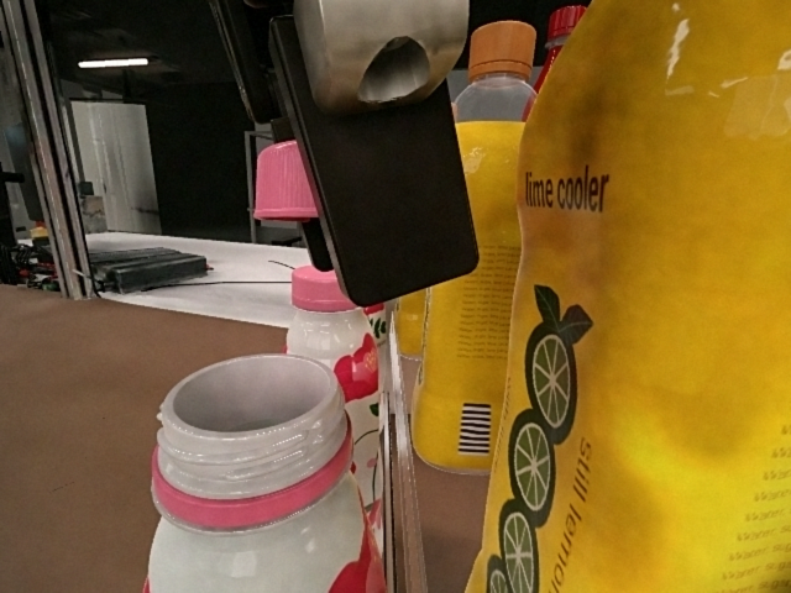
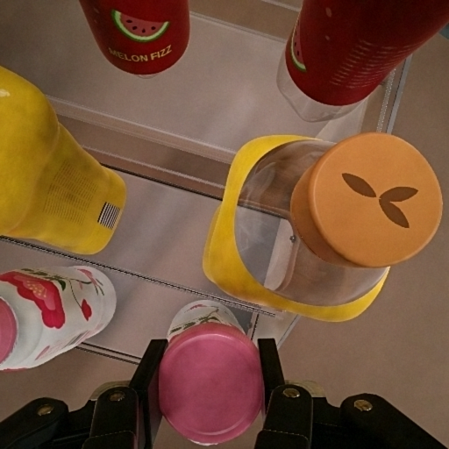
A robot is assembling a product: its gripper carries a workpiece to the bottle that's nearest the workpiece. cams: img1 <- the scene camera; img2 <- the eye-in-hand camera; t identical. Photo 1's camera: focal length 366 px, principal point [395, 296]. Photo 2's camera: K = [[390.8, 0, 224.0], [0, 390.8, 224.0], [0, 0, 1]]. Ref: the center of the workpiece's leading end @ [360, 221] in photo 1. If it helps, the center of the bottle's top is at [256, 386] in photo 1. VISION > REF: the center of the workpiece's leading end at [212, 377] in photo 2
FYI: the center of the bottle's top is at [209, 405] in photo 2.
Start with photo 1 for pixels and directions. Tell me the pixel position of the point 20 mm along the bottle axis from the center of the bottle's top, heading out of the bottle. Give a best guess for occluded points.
[250, 296]

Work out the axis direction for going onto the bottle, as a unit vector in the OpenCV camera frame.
[-0.04, 0.96, 0.27]

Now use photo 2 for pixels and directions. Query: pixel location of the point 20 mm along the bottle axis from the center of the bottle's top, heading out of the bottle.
[211, 423]

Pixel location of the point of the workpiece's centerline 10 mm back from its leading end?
[210, 385]

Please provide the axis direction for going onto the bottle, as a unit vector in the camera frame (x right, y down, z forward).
[-0.06, 0.11, 0.99]

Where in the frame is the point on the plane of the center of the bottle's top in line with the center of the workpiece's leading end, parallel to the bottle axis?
[209, 356]

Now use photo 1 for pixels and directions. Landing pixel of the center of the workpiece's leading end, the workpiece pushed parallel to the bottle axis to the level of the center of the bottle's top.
[358, 374]

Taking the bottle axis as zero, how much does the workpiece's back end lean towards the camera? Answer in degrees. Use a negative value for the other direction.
-5.7

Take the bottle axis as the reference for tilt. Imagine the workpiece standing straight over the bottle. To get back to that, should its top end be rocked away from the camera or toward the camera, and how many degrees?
Toward the camera, 5.7 degrees.

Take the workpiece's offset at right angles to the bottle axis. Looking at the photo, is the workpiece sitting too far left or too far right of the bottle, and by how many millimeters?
Too far right, 22 mm

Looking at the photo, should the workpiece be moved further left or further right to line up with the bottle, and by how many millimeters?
Further left, 22 mm

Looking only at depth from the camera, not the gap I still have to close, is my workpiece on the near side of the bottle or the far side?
It's on the far side.

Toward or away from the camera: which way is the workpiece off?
Away from the camera
